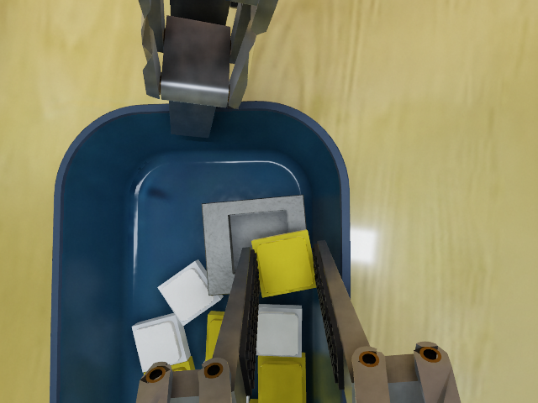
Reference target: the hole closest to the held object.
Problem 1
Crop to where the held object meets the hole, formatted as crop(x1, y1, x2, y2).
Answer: crop(170, 170, 370, 370)
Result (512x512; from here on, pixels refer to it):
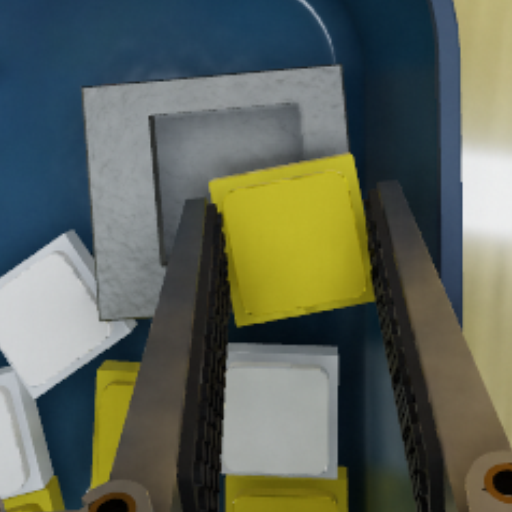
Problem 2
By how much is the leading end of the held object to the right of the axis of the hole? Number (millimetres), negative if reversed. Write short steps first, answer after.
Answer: Leading end at [294, 234], hole at [229, 184]
Gap along the axis ≈ 13.9 mm
Pushed straight in, it lands at [295, 227]
Its miss has a component of 65.4 px to the right
Scale that way ≈ 4.19 px/mm
Offset = 65.4 / 4.19 = 15.6 mm
Answer: 15.6
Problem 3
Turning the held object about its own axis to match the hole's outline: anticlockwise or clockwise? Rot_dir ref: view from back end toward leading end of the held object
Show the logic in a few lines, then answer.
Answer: Across its leading end, its midline runs from [225, 247] to [363, 221]
Matched to the hole, that would run from [224, 240] to [365, 229]
So it's rolled about 6° anticlockwise
Answer: Clockwise
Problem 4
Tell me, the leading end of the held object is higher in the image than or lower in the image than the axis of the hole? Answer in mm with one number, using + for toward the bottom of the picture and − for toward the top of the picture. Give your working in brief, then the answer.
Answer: Leading end at [294, 234], hole at [229, 184]
Gap along the axis ≈ 13.9 mm
Pushed straight in, it lands at [295, 227]
Its miss has a component of 42.7 px toward the bottom of the picture
Scale that way ≈ 4.2 px/mm
Offset = 42.7 / 4.2 = 10.2 mm
Answer: 10.2
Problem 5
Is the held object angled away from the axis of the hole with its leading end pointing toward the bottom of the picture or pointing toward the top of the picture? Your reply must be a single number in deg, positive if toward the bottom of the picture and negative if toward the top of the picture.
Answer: -1
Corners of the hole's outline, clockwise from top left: [148, 115], [299, 101], [313, 254], [160, 266]
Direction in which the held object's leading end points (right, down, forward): [0.05, 0.04, 1.00]
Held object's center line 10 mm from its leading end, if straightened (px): [294, 240]
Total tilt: 1°
